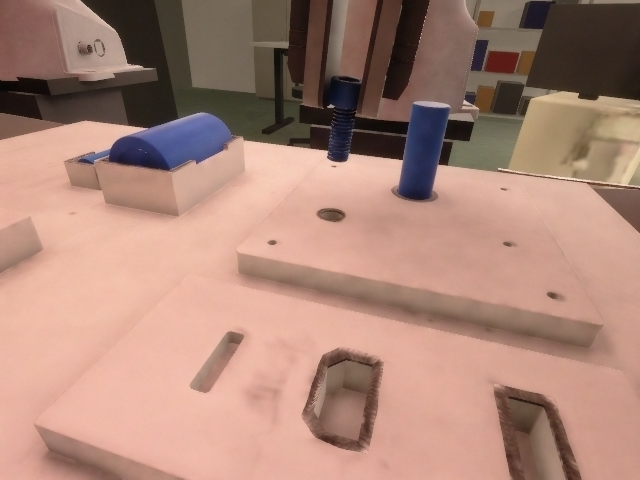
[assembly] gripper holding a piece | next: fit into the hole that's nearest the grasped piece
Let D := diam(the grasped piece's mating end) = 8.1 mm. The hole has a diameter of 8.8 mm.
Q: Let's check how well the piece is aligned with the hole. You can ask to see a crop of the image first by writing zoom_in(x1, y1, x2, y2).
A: zoom_in(220, 70, 400, 250)
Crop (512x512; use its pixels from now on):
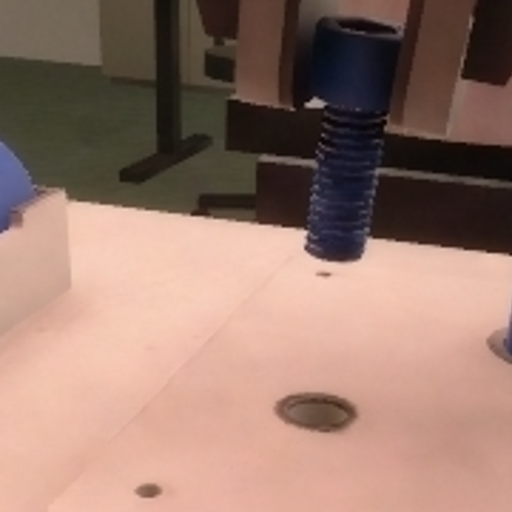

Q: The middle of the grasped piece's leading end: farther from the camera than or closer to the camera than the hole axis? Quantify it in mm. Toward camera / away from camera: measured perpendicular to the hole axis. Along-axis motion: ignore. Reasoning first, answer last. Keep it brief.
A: Bottom at (334, 252), hole at (317, 411)
Gap along the axis ≈ 23.8 mm
Pushed straight in, it lands at (322, 413)
Its miss has a component of 1.5 px closer to the camera
Scale that way ≈ 3.03 px/mm
Offset = 1.5 / 3.03 = 0.5 mm
Final answer: 0.5 mm closer

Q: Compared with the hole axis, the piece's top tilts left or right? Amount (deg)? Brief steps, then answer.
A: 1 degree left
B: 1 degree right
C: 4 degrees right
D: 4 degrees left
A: Bottom at (334, 252)
20 mm back along its center line: (357, 97)
If it were straight, that would be at (345, 93)
The difference has a component of 12.3 px right
At about 8.18 px/mm, that's 12.3 / 8.18 = 1.5 mm
Its top leans asin(1.5 / 20) = 4° that way, so its bottom points left
Final answer: C
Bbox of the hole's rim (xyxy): [287, 398, 348, 425]
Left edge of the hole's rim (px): (287, 409)
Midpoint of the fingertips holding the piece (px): (363, 40)
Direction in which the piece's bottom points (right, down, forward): [-0.11, 0.81, 0.58]
